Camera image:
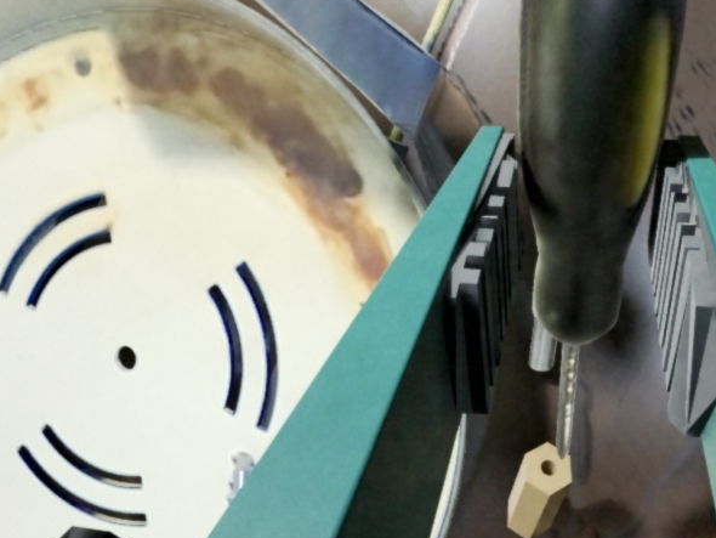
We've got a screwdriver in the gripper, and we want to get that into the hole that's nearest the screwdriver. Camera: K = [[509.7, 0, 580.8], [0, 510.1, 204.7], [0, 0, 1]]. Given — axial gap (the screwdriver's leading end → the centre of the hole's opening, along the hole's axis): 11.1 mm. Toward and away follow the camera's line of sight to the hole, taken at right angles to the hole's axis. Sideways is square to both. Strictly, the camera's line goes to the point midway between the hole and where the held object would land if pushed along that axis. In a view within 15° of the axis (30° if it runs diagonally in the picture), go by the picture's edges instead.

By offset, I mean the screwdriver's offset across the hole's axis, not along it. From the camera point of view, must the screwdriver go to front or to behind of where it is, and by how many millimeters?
To behind, 2 mm

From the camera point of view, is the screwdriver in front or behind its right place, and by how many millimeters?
In front, 2 mm

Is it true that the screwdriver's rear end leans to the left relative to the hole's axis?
yes
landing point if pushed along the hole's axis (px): [553, 476]

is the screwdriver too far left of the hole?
no

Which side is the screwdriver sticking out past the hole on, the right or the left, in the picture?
right
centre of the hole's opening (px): [548, 467]
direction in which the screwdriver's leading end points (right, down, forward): [-0.08, 0.84, 0.54]
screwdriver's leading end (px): [561, 458]
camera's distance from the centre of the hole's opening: 18.0 cm
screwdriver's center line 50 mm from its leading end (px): [574, 342]
